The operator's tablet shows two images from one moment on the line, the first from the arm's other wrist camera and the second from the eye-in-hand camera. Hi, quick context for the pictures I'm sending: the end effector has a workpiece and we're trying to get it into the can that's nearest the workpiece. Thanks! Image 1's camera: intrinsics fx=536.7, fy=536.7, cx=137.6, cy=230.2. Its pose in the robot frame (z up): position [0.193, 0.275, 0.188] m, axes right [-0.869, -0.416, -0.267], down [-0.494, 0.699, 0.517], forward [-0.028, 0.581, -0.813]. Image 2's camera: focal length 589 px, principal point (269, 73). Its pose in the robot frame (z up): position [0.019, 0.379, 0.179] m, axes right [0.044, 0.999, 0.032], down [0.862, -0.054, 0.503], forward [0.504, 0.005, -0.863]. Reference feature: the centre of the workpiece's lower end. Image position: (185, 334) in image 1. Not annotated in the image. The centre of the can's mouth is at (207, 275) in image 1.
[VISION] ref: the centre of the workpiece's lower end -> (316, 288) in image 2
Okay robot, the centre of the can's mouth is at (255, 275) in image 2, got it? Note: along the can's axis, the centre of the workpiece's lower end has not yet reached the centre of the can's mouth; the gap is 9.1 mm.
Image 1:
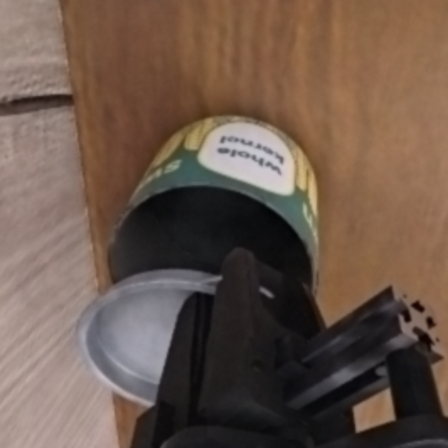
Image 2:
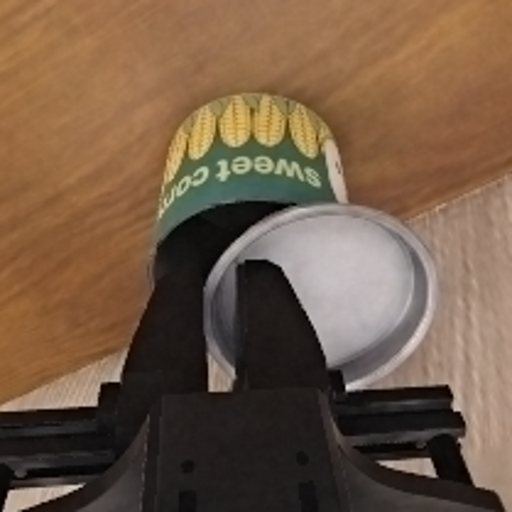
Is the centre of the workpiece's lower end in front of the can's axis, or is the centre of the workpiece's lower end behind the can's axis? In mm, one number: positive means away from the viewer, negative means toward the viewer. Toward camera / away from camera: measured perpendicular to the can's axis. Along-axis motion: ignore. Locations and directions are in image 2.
-3.4
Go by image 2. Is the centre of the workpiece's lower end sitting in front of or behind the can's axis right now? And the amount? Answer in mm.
3.4 mm in front
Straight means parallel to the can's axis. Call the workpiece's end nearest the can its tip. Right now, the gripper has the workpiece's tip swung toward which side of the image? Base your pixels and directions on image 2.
Left
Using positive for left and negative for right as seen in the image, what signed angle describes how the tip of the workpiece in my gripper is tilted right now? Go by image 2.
6°
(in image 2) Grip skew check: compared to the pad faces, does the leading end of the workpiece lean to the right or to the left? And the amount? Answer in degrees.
1° left
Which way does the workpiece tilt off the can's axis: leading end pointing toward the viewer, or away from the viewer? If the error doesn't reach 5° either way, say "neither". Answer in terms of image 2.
Away
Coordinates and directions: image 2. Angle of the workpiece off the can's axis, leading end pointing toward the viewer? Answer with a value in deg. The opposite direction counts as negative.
-9
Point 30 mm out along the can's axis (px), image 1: (188, 341)
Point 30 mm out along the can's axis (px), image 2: (256, 367)
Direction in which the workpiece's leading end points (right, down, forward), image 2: [-0.12, -0.35, 0.93]
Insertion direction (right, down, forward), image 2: [-0.03, -0.50, 0.86]
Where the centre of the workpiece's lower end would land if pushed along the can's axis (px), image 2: (313, 263)
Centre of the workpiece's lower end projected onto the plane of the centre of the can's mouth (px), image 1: (190, 316)
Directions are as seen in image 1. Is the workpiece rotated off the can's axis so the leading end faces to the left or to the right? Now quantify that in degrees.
7° left
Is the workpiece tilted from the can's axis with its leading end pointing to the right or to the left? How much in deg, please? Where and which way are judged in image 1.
7° left
